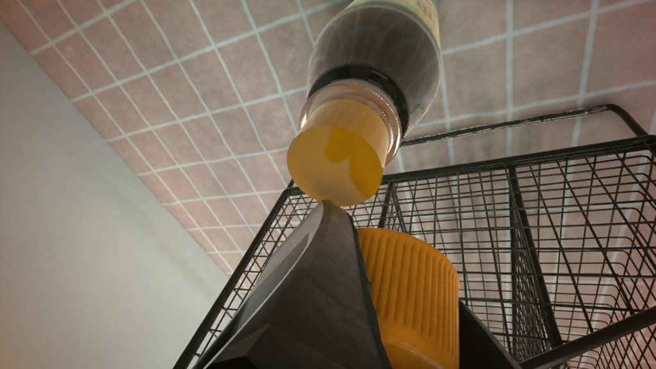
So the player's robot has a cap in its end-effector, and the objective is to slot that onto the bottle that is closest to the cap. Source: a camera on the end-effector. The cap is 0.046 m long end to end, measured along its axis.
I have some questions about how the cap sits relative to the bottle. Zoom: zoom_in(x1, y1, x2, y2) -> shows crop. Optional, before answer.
zoom_in(220, 39, 550, 369)
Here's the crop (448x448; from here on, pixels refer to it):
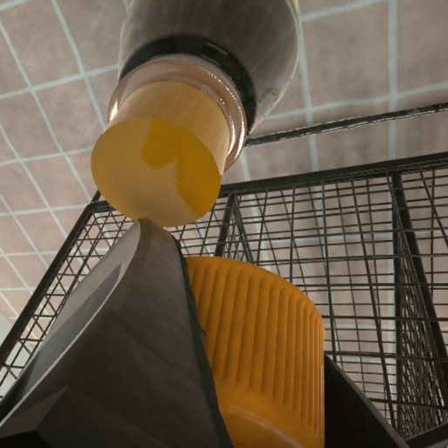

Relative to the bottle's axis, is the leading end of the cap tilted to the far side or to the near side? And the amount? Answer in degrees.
1° to the near side

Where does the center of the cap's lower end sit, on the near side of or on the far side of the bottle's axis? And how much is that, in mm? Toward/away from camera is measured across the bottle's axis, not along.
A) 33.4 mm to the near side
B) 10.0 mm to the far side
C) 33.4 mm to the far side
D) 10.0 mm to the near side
B

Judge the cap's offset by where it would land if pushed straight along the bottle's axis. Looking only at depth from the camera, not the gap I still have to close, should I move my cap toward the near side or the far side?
Toward the near side.
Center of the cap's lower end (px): [220, 319]
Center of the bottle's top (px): [153, 178]
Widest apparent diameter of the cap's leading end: 199 px
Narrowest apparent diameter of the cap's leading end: 111 px
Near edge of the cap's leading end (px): [246, 259]
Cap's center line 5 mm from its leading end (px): [216, 346]
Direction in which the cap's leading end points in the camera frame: [0.27, -0.64, 0.72]
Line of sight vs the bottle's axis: 39°
